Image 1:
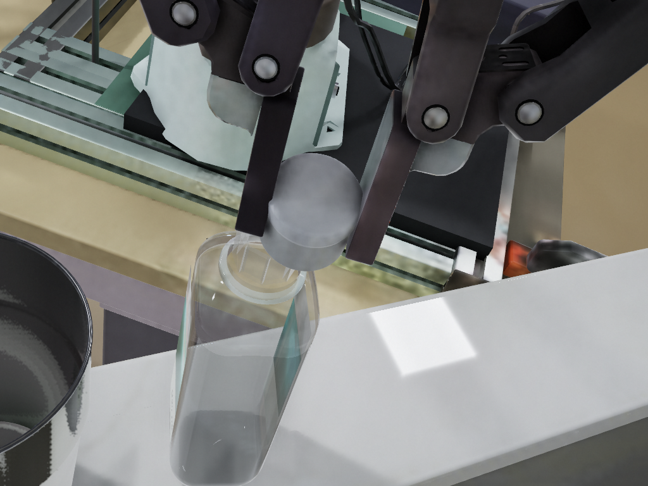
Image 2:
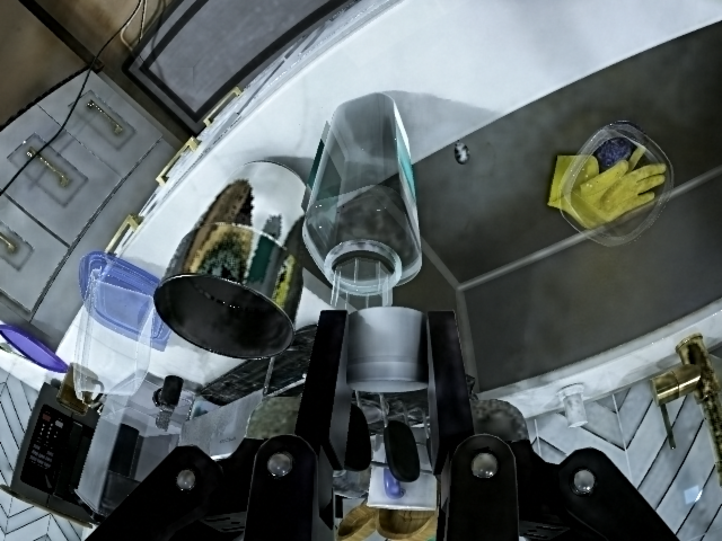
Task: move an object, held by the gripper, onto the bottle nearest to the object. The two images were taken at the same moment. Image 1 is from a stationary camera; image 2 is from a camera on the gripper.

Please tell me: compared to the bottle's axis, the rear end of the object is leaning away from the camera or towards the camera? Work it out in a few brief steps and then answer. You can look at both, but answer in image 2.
Leading end at (386, 320)
10 mm back along its center line: (386, 355)
If it were straight, that would be at (386, 351)
The difference has a component of 4.4 px away from the camera
At about 1.76 px/mm, that's 4.4 / 1.76 = 2.5 mm
Its rear end leans asin(2.5 / 10) = 14° that way, so its leading end points towards the camera
Answer: Away
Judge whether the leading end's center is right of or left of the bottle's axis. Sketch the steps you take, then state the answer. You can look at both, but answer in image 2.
Leading end at (386, 320), bottle at (360, 305)
Gap along the axis ≈ 4.9 mm
Pushed straight on, it lands at (386, 306)
Its miss has a component of 25.8 px right
Scale that way ≈ 3.48 px/mm
Offset = 25.8 / 3.48 = 7.4 mm
Answer: Right
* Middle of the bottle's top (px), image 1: (272, 233)
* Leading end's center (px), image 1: (302, 231)
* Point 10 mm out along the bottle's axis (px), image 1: (279, 207)
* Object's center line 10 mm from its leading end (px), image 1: (309, 212)
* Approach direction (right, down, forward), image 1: [-0.23, 0.65, 0.72]
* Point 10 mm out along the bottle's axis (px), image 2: (359, 335)
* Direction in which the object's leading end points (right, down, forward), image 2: [0.02, -0.89, 0.45]
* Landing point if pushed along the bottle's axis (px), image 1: (298, 243)
